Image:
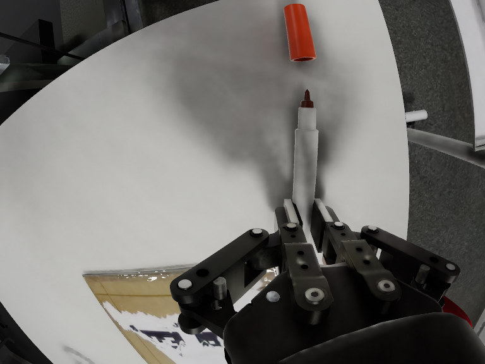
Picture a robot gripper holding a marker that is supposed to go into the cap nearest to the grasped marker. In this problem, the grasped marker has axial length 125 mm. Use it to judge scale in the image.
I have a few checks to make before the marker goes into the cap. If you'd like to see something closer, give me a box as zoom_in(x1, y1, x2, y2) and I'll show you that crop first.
zoom_in(250, 20, 360, 130)
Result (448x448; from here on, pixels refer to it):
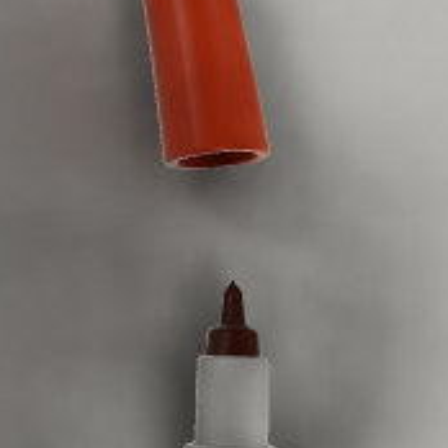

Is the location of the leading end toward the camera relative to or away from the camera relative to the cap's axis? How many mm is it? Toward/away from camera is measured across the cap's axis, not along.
Unclear from this view: probably between 7.0 mm toward and 3.0 mm away. A closer look or another angle would help.

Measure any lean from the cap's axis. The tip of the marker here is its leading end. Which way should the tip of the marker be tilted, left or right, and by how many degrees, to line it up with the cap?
Left, 7 degrees

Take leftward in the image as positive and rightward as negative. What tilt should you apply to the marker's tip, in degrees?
7°

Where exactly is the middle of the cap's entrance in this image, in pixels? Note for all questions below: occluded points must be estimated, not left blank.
[217, 159]

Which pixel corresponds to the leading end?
[233, 280]

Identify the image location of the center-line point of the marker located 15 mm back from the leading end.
[232, 375]

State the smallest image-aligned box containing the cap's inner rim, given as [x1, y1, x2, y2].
[178, 152, 256, 167]

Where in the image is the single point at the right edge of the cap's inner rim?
[256, 156]

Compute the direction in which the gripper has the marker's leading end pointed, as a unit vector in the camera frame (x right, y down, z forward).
[-0.02, -0.95, -0.30]

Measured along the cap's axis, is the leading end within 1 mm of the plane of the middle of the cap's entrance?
No

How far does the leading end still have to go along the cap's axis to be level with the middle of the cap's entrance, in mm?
18.9 mm

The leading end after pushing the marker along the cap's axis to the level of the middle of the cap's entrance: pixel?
[216, 161]

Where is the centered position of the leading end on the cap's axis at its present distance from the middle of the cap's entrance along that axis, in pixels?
[234, 279]

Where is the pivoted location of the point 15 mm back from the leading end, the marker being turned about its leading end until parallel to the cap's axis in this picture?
[244, 375]
